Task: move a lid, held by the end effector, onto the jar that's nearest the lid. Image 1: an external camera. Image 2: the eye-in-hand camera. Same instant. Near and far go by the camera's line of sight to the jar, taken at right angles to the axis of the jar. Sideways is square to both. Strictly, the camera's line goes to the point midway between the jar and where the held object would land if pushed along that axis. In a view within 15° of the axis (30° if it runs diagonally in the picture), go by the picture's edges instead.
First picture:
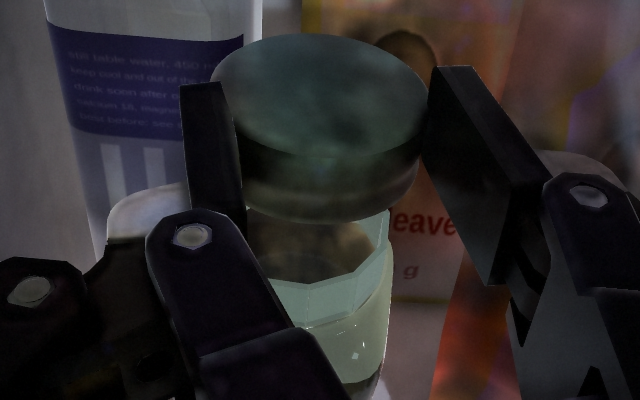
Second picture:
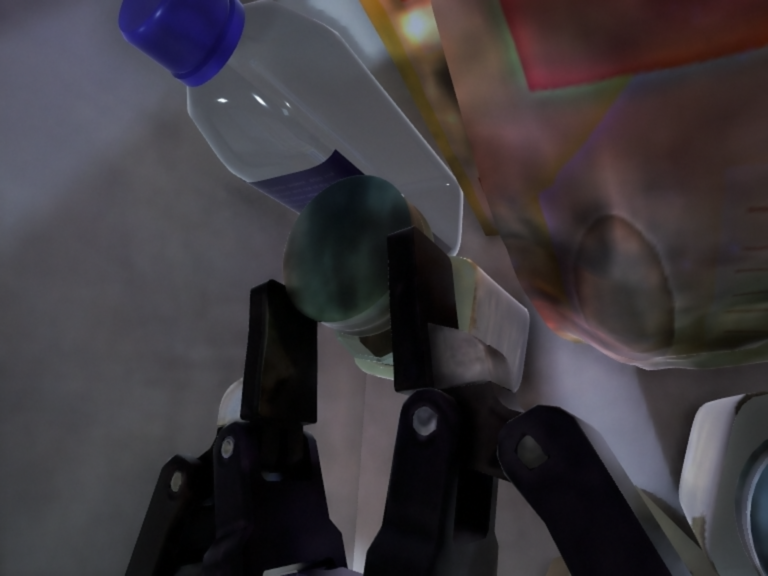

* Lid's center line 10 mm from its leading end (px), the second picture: (351, 252)
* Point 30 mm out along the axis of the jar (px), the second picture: (319, 276)
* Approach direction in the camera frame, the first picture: [-0.07, 0.72, 0.69]
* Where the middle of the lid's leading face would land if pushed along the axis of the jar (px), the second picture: (386, 273)
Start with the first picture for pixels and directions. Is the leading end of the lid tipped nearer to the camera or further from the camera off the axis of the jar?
Nearer
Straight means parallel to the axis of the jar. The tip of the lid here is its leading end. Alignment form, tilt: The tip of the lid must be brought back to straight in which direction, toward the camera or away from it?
The tip must be brought back 3.1° away from the camera.
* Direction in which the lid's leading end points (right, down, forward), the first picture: [-0.09, 0.75, 0.65]
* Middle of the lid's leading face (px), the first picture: (313, 151)
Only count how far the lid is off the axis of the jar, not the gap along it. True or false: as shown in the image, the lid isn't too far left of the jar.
True
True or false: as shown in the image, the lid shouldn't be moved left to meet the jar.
False
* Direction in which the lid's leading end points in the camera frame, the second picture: [0.49, 0.30, 0.82]
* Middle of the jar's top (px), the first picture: (298, 216)
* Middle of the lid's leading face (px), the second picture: (368, 264)
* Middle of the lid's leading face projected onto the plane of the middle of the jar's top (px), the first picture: (310, 187)
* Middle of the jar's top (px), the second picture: (378, 301)
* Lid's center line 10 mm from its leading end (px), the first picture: (317, 111)
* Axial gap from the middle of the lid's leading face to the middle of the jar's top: 10 mm
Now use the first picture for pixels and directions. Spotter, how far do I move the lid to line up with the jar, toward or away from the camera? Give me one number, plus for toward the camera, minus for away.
+9 mm
